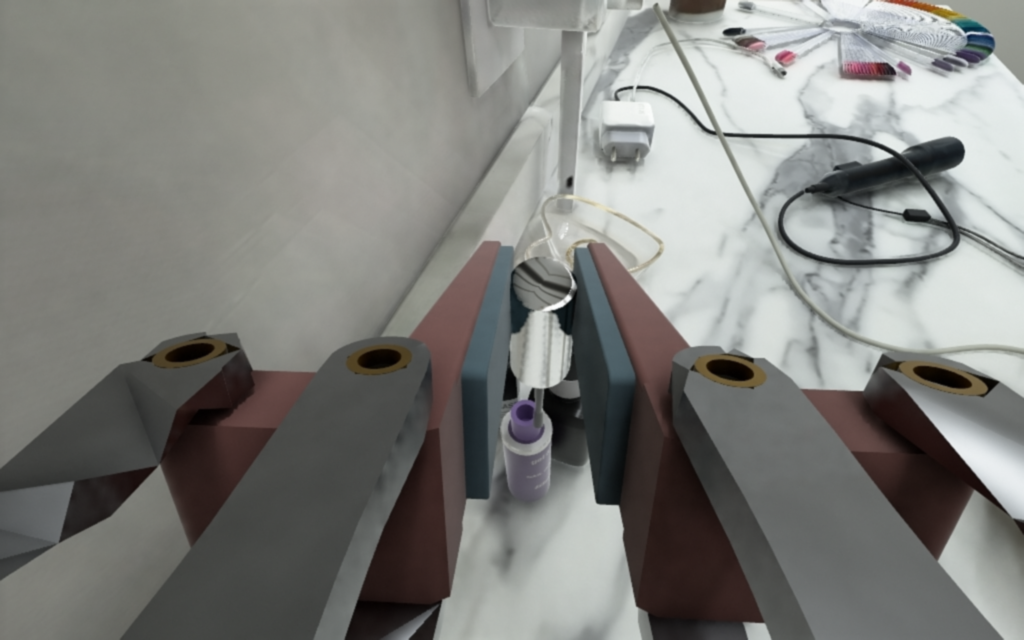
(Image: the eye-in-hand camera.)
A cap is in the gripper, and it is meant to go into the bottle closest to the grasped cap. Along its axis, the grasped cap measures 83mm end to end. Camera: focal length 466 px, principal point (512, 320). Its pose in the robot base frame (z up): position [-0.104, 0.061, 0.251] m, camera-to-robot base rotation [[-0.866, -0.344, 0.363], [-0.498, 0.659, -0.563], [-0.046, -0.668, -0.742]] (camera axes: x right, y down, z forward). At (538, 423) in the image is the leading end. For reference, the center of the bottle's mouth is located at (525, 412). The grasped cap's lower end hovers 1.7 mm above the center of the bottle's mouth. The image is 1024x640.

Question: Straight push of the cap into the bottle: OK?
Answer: No. Swing the cap's upper end 9° farther from the camera, pivoting on its leading end. Move the cap 4.5 mm left and 5.4 mm farther from the camera. Then push it straight in.
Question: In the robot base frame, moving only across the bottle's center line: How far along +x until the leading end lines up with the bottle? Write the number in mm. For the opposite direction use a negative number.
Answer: 6.6
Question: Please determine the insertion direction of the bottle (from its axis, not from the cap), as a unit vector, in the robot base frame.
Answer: [0.00, 0.00, -1.00]
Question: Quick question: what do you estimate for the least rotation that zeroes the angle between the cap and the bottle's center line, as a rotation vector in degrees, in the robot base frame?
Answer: [8, 5, 0]
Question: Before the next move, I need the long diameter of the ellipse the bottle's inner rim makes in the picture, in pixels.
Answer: 20 px
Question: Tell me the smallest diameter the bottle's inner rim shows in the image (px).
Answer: 17 px
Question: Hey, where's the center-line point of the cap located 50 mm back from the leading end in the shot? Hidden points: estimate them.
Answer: (540, 357)
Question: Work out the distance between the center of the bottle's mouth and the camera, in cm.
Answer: 17.6 cm
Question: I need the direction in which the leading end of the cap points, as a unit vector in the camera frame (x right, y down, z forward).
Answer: [0.04, 0.54, 0.84]
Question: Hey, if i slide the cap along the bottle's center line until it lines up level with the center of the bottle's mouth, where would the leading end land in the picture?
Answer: (538, 425)
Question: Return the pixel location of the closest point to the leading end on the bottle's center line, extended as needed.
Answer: (525, 410)
